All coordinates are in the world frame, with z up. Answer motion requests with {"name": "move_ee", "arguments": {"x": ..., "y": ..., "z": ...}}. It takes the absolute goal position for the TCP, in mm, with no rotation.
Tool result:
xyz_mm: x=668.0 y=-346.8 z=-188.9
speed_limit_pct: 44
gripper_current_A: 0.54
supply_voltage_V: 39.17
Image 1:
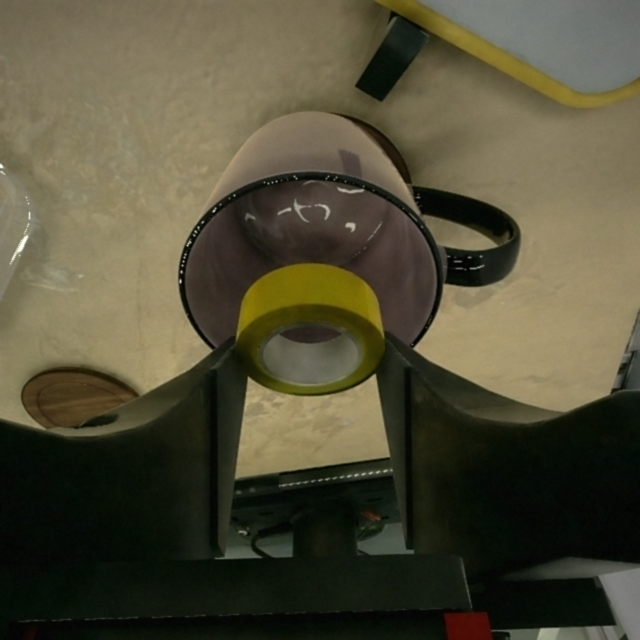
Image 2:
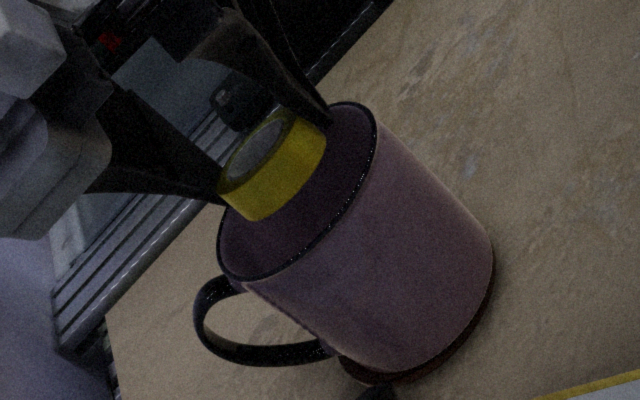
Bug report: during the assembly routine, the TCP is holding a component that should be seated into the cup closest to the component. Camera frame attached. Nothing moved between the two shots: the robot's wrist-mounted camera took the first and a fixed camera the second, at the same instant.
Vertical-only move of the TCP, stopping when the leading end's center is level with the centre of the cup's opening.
{"name": "move_ee", "arguments": {"x": 668.0, "y": -346.8, "z": -193.6}}
